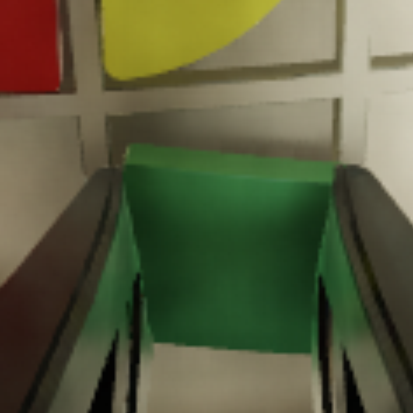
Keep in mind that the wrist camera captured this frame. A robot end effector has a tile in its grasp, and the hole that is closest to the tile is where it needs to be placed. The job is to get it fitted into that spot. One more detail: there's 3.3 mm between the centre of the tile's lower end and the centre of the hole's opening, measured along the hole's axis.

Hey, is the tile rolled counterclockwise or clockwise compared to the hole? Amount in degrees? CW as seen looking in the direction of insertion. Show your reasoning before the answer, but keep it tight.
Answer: Across its leading end, its midline runs from (120, 232) to (334, 252)
Matched to the hole, that would run from (120, 245) to (336, 240)
So it's rolled about 8° clockwise
Final answer: Clockwise, 8°
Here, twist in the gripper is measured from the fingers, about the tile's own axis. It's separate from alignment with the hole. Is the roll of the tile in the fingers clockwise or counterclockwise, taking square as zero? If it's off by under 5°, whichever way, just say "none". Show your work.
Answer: Across its leading end, its midline runs from (120, 232) to (334, 252)
Square in the fingers, that would run from (120, 244) to (336, 241)
So it's rolled about 7° clockwise
Final answer: Clockwise
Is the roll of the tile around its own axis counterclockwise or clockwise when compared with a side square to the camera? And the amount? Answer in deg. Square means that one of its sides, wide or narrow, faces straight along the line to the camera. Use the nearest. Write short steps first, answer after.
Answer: Across its leading end, its midline runs from (120, 232) to (334, 252)
Square to the camera, that would run from (120, 243) to (336, 241)
So it's rolled about 7° clockwise
Final answer: Clockwise, 7°
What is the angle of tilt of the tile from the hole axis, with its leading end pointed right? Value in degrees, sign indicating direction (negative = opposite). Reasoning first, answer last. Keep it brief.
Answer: Leading end at (228, 244)
10 mm back along its center line: (228, 297)
If it were straight, that would be at (239, 297)
The difference has a component of 10.2 px left
At about 9.36 px/mm, that's 10.2 / 9.36 = 1.1 mm
Its rear end leans asin(1.1 / 10) = 6° that way, so its leading end points right
Final answer: 6
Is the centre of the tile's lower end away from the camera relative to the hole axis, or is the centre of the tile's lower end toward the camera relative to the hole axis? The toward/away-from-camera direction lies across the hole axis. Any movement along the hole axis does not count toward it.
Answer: Away
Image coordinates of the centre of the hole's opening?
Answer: (227, 205)
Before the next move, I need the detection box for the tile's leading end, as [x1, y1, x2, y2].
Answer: [114, 140, 353, 331]
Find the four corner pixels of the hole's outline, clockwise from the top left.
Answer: (106, 115), (341, 97), (333, 280), (124, 299)
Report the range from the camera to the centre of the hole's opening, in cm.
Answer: 10.6 cm
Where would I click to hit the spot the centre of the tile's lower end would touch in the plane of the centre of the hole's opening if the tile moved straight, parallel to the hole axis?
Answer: (225, 228)
